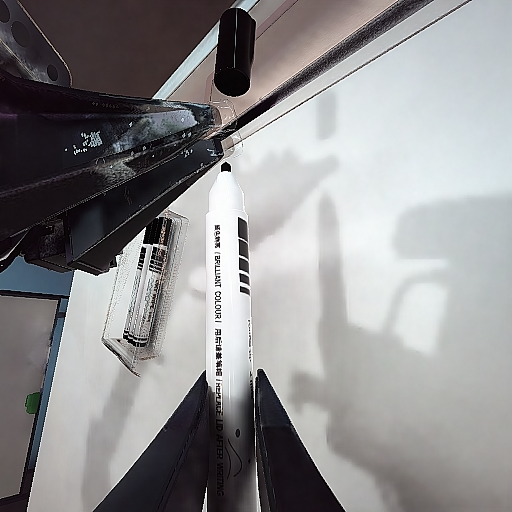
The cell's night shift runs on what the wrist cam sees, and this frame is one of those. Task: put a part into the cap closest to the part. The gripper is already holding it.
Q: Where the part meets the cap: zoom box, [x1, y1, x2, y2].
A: [140, 50, 380, 290]
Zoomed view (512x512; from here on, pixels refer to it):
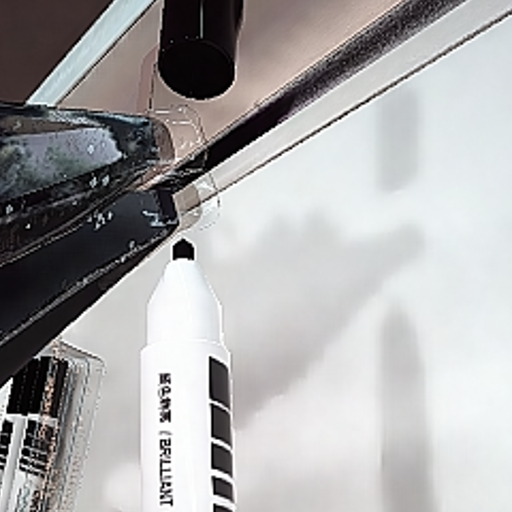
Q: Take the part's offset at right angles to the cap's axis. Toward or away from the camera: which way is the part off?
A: Away from the camera
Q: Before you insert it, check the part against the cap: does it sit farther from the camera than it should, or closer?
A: Farther
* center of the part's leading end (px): (182, 237)
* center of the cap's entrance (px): (196, 70)
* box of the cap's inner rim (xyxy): [161, 41, 231, 97]
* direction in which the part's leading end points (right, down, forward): [-0.04, -0.97, 0.23]
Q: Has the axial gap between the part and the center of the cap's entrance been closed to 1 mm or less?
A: no
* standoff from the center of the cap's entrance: 35.2 mm
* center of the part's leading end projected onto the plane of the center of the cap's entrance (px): (195, 79)
